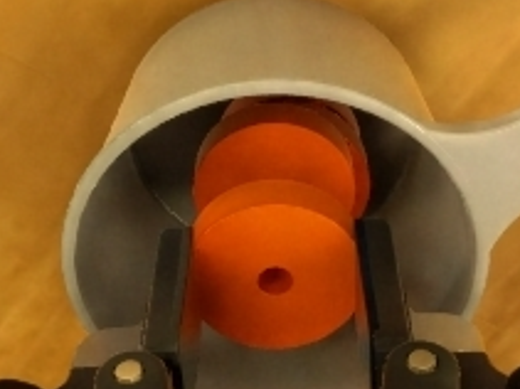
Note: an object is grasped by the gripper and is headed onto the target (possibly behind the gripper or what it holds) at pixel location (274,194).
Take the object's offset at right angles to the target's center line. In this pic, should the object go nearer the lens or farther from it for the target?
Nearer
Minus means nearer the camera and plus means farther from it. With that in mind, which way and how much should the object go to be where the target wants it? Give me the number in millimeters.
-2 mm
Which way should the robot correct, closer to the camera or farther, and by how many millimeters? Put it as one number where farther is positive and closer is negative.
-2 mm
